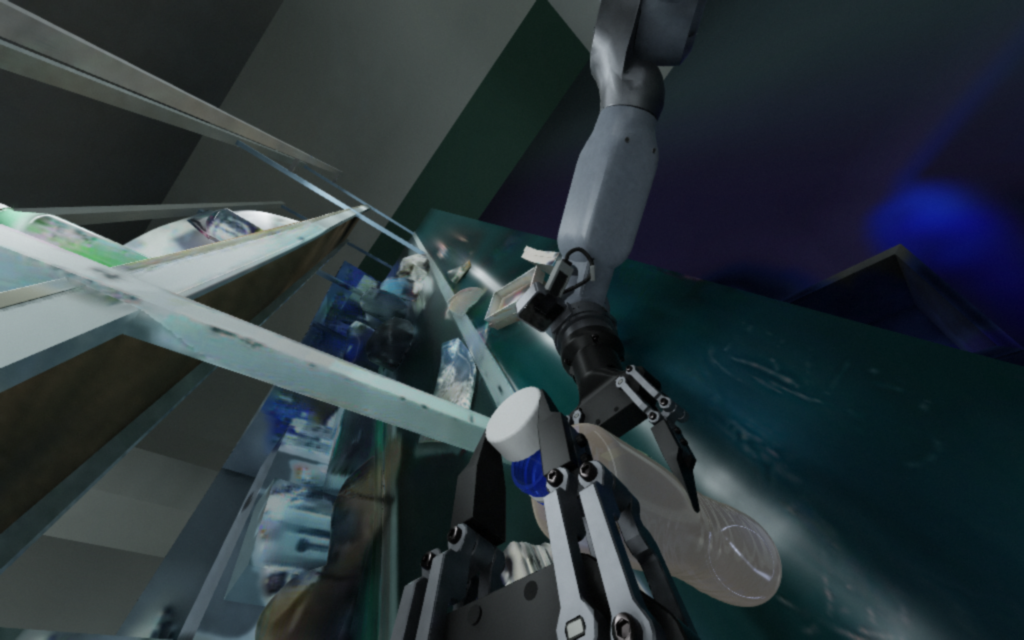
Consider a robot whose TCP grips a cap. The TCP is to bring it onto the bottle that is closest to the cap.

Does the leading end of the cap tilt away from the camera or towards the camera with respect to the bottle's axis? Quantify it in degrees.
4.7° towards
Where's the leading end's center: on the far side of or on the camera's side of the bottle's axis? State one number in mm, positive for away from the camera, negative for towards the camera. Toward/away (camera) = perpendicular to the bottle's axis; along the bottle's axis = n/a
-3
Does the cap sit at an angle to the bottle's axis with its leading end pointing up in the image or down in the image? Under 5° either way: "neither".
down
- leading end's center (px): (530, 431)
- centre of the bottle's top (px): (529, 459)
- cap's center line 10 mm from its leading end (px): (518, 418)
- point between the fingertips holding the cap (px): (518, 408)
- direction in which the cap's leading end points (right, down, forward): [0.63, 0.74, 0.25]
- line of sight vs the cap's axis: 60.9°
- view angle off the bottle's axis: 52.3°
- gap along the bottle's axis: 8 mm
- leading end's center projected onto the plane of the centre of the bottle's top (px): (541, 437)
